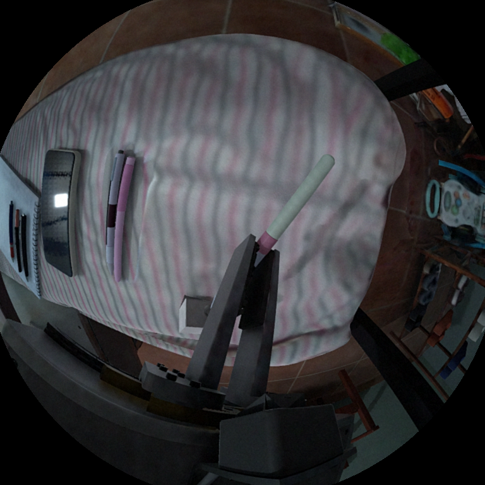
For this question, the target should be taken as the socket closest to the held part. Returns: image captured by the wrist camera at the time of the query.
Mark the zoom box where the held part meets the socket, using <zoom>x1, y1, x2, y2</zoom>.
<zoom>160, 270, 260, 370</zoom>
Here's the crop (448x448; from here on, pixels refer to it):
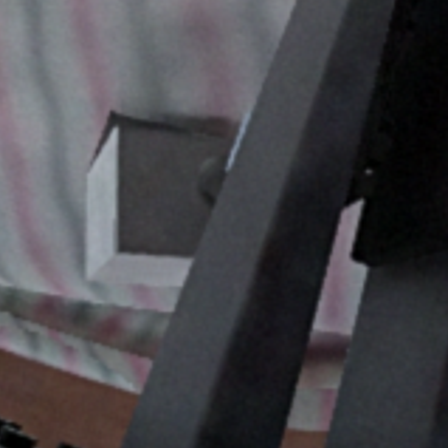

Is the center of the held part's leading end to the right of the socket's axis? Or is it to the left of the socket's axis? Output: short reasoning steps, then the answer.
Leading end at (234, 171), socket at (225, 184)
Gap along the axis ≈ 13.2 mm
Pushed straight in, it lands at (212, 190)
Its miss has a component of 13.4 px left
Scale that way ≈ 5.1 px/mm
Offset = 13.4 / 5.1 = 2.6 mm
Answer: Left

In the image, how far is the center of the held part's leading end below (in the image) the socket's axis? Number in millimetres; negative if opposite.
1.7

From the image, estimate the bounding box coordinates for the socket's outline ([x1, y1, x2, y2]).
[196, 155, 254, 213]

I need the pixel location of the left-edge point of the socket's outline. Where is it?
(196, 178)

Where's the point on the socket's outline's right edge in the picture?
(254, 189)

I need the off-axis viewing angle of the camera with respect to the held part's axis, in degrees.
46

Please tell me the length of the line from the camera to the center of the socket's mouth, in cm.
15.5 cm
